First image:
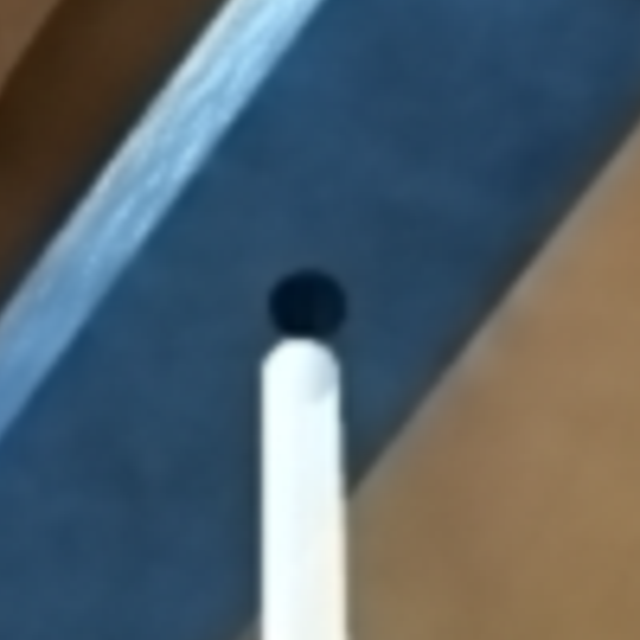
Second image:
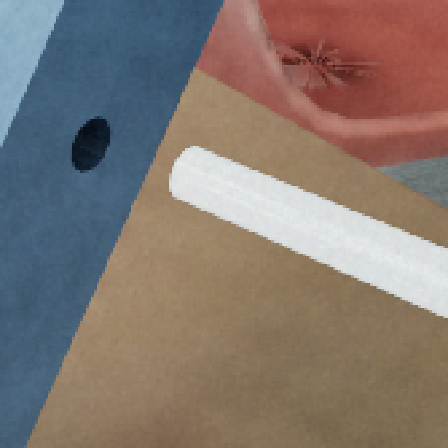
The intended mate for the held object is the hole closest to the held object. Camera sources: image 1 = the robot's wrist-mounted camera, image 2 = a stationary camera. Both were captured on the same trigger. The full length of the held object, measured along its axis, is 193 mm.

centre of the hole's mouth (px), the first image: (307,305)
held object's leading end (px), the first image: (301,373)
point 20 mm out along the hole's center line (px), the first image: (311,435)
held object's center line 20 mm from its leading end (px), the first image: (302,510)
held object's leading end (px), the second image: (187,172)
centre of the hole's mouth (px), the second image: (91,144)
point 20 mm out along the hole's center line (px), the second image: (230,207)
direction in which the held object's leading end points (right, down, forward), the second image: [-0.70, -0.36, 0.62]
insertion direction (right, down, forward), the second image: [-0.70, -0.37, 0.61]
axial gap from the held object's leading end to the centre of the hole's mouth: 14.6 mm
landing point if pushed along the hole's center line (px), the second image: (87,128)
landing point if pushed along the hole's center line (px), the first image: (298,281)
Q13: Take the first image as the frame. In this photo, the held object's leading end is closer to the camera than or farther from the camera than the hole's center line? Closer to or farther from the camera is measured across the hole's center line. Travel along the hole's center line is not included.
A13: closer
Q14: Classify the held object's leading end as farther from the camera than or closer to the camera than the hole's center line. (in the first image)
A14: closer
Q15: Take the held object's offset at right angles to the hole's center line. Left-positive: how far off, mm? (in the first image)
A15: 0.7 mm
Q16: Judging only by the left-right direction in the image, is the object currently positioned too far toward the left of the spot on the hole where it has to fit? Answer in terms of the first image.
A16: Yes
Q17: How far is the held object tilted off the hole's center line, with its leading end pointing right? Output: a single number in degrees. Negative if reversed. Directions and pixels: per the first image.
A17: 0
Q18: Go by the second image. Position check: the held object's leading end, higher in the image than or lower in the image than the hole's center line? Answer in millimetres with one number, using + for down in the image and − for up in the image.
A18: -1.5
